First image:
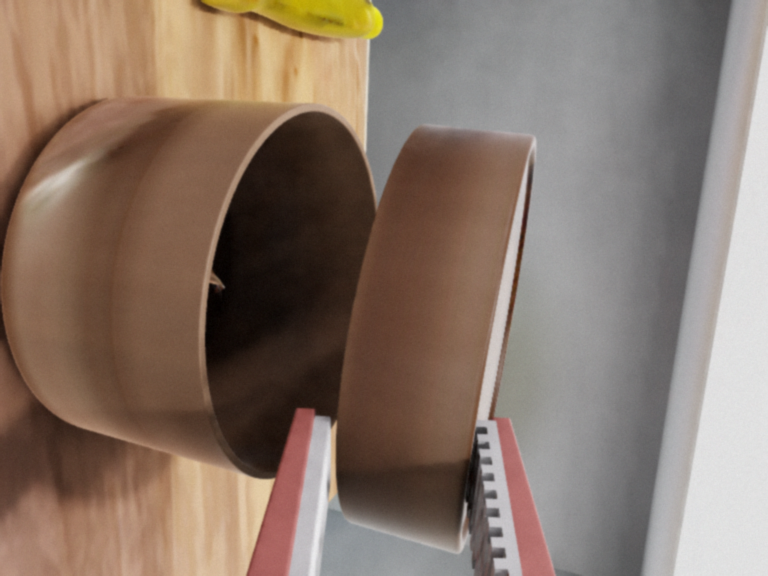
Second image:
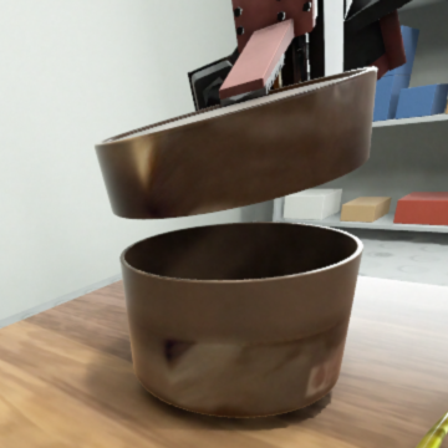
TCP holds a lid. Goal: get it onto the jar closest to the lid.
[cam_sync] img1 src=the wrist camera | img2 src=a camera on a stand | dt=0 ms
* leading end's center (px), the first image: [398, 322]
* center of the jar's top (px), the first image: [310, 293]
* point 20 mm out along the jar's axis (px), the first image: [381, 304]
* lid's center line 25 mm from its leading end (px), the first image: [498, 341]
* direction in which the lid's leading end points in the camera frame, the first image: [-0.96, -0.17, 0.21]
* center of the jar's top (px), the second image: [232, 245]
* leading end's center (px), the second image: [228, 180]
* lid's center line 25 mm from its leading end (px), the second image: [221, 110]
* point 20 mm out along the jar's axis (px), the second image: [233, 195]
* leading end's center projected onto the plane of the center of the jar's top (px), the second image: [227, 243]
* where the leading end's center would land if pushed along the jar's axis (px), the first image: [307, 308]
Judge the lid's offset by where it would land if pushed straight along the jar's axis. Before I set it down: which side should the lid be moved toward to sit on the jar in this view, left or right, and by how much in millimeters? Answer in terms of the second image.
Right, 2.1 millimeters
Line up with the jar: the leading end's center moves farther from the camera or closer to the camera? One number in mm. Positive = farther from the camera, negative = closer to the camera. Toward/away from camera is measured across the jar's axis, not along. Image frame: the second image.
-3.3
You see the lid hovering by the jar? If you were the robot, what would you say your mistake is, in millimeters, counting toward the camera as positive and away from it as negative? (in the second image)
-3.3 mm
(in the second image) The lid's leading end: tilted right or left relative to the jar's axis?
right
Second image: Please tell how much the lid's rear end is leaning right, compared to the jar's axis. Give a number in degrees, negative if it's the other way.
-7
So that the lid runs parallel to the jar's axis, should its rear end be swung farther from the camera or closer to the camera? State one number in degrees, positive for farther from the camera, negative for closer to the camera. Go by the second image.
4
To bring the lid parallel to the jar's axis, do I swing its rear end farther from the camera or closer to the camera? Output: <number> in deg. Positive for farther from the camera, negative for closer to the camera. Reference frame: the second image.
4
